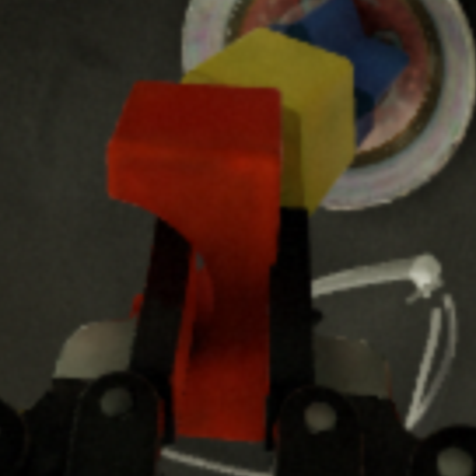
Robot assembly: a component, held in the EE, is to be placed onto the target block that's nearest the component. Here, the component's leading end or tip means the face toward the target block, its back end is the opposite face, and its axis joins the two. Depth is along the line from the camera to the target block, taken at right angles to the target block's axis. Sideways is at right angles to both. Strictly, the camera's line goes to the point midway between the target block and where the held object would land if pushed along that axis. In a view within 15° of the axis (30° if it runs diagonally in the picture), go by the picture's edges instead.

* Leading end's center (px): (204, 216)
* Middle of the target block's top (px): (222, 162)
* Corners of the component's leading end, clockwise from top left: (133, 78), (282, 86), (267, 341), (135, 331)
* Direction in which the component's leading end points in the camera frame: [0.10, -0.34, 0.94]
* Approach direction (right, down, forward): [0.42, -0.25, 0.87]
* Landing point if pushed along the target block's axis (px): (220, 199)
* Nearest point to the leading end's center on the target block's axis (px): (205, 178)
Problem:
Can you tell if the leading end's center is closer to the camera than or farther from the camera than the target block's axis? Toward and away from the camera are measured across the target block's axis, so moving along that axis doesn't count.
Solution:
Farther
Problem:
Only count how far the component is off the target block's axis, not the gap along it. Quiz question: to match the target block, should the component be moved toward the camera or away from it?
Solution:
Toward it
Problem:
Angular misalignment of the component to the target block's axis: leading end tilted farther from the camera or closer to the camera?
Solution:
Farther
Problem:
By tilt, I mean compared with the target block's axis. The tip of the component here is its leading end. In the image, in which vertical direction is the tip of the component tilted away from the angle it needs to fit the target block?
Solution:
Up
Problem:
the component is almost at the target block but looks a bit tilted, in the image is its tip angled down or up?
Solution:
its tip is angled up.
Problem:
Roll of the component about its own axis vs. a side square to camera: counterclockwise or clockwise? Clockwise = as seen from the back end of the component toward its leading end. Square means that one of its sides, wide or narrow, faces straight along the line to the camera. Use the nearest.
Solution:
Counterclockwise
